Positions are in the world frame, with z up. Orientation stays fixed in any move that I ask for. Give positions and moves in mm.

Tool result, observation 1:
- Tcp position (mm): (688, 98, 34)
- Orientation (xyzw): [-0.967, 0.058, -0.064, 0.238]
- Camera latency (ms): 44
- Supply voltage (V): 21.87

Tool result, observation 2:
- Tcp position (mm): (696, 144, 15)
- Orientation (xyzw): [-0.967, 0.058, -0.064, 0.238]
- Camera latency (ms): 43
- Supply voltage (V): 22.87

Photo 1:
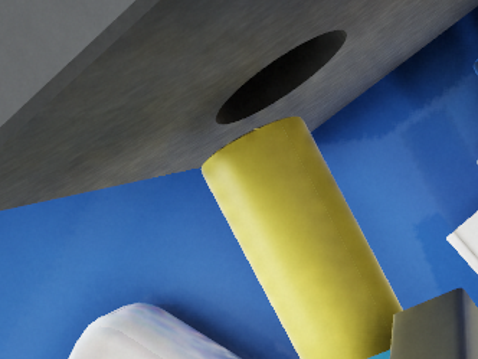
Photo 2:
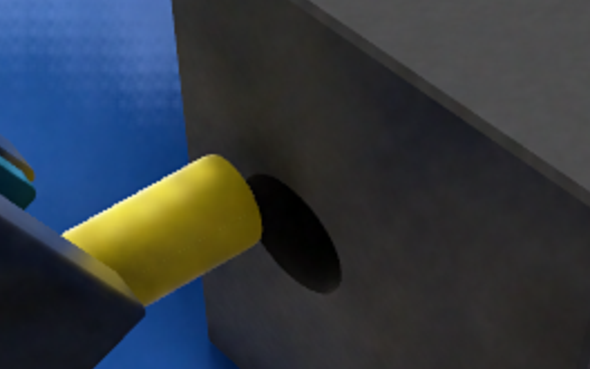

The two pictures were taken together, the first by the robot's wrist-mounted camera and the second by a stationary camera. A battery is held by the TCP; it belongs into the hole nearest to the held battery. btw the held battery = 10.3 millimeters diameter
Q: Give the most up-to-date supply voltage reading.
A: 22.87 V
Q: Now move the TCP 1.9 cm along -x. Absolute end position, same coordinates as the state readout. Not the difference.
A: (677, 144, 15)
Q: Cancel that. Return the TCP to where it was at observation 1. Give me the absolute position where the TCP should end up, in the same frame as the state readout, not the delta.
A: (688, 98, 34)
